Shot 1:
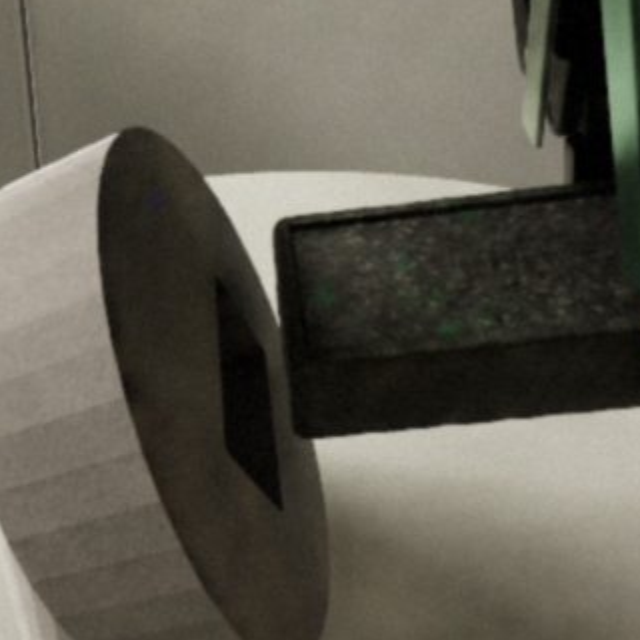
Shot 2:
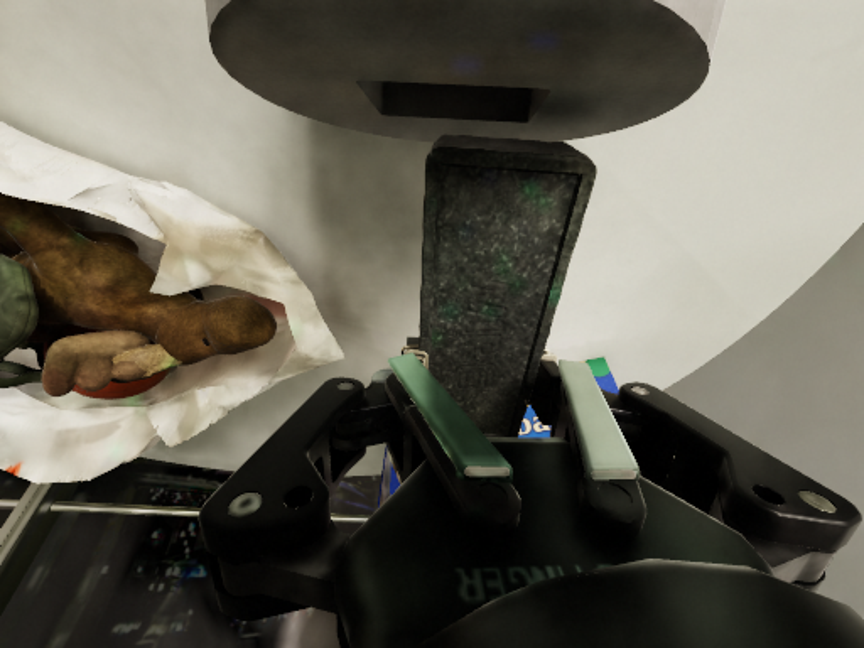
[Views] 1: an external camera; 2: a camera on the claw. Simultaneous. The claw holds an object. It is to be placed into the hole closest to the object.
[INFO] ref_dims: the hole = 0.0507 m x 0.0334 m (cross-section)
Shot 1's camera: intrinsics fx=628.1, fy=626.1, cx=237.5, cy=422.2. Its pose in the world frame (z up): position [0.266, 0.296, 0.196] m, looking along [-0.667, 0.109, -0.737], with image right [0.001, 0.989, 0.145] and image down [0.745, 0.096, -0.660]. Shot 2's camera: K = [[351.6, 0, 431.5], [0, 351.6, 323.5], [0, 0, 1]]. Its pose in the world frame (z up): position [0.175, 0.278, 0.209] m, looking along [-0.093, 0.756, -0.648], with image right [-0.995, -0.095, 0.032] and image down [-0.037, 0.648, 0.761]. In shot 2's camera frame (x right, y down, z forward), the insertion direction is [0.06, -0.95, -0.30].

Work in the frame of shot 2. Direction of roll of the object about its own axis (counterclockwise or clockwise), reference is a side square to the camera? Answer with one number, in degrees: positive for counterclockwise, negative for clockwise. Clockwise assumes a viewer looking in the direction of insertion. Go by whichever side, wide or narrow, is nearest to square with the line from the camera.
-6
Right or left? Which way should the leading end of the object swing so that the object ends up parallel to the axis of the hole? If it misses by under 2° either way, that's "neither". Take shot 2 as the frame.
neither
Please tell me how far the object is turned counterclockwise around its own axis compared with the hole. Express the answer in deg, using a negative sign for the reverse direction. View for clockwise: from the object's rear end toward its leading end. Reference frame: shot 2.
0
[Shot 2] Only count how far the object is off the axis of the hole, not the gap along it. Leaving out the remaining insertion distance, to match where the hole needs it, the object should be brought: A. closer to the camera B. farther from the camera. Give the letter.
A
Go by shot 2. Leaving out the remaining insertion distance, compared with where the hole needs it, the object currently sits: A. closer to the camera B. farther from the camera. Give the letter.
B
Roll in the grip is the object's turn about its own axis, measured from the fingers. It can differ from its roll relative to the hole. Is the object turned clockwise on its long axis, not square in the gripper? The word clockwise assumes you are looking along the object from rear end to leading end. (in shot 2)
No
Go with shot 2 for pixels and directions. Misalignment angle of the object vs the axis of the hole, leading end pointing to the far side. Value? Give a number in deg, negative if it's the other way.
-18
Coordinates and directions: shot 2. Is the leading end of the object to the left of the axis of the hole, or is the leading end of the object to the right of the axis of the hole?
Right
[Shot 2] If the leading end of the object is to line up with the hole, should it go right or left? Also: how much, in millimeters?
17.8 mm left
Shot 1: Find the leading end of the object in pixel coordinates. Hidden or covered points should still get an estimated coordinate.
[280, 329]
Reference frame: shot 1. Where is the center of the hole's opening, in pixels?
[248, 392]
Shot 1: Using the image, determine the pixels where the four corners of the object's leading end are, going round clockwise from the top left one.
[269, 220], [287, 361], [291, 438], [276, 307]
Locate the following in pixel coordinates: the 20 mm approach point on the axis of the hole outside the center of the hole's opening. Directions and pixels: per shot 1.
[329, 367]
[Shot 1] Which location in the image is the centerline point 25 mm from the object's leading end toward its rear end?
[380, 319]
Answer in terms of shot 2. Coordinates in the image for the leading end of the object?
[508, 143]
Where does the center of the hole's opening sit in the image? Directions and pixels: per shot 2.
[453, 104]
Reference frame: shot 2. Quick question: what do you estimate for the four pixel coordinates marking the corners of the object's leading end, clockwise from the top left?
[439, 132], [571, 141], [597, 157], [430, 145]
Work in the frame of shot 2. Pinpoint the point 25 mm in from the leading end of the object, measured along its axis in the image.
[495, 222]
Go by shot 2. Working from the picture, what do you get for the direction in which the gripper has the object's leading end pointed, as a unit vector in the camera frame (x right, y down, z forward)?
[0.05, -0.82, -0.57]
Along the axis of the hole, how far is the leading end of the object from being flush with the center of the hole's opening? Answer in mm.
9.2 mm
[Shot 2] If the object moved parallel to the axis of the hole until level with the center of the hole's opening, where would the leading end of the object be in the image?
[512, 109]
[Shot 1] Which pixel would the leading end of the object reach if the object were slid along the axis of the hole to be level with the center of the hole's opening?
[247, 341]
